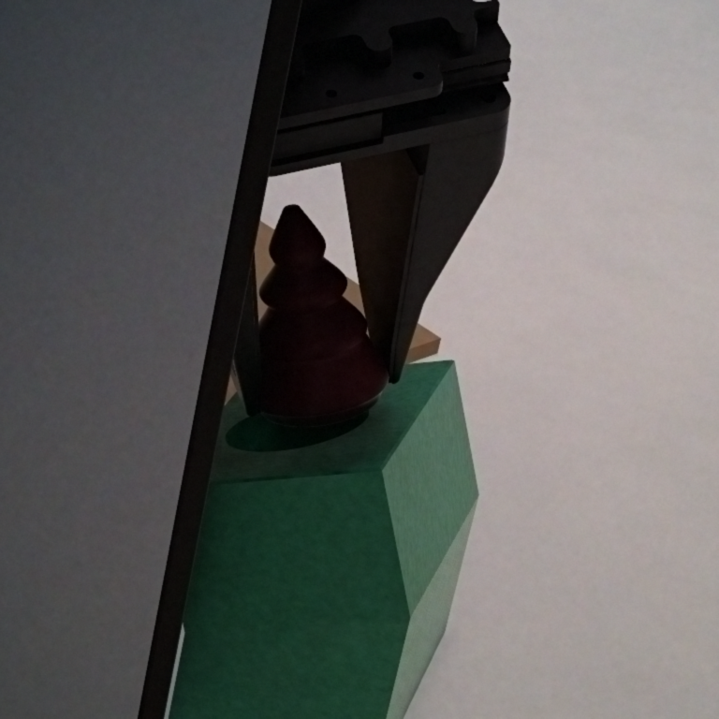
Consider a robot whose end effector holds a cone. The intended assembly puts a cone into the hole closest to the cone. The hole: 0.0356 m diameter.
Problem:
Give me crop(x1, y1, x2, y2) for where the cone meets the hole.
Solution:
crop(130, 110, 540, 520)
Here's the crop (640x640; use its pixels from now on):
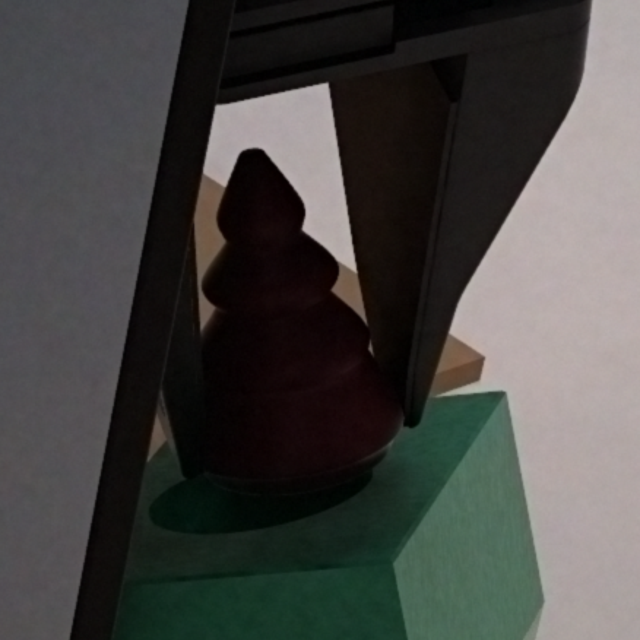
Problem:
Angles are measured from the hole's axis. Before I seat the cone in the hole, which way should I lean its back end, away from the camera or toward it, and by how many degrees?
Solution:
Away from the camera, by 4 degrees.
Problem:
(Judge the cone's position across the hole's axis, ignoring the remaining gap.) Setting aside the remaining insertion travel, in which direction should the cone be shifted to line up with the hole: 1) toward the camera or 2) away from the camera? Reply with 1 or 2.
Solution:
2
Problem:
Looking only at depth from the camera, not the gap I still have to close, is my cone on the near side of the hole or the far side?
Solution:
It's on the near side.
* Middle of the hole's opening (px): (260, 491)
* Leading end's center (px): (297, 464)
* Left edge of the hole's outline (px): (148, 514)
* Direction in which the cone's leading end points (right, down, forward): [0.13, 0.92, 0.36]
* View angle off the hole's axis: 72°
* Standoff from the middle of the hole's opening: 4.0 mm
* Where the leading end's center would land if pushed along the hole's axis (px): (302, 488)
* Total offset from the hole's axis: 7.0 mm
